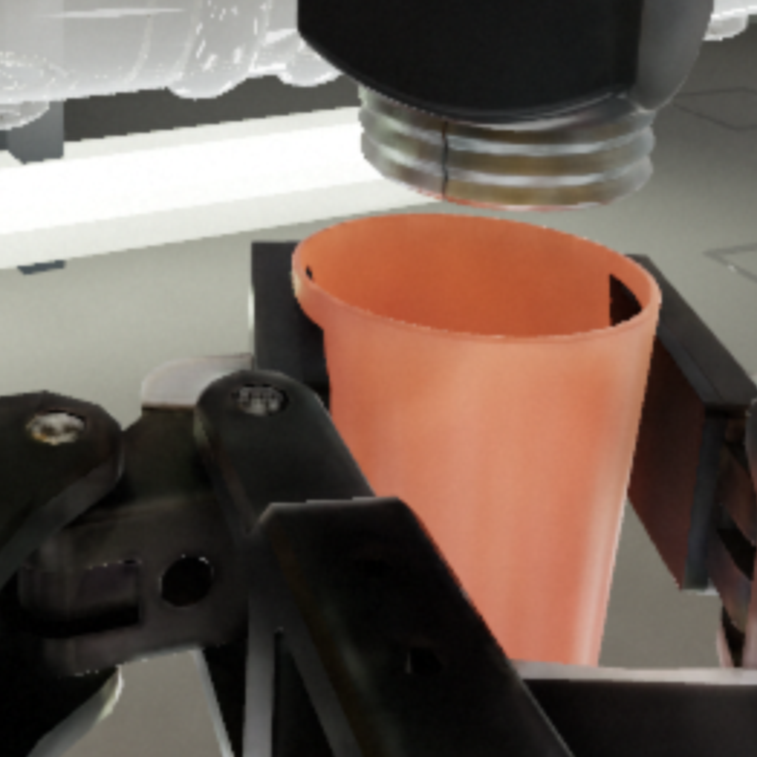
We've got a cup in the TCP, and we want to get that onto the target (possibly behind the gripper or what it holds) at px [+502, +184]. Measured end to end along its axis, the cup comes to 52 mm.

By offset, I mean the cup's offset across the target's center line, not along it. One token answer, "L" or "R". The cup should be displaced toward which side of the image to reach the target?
R

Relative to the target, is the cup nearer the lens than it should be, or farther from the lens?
Farther

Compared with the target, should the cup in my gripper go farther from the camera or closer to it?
It should go closer to the camera.

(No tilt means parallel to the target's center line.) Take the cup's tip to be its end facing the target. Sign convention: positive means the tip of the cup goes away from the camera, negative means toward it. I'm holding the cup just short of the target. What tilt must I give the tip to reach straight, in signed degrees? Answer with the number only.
-4
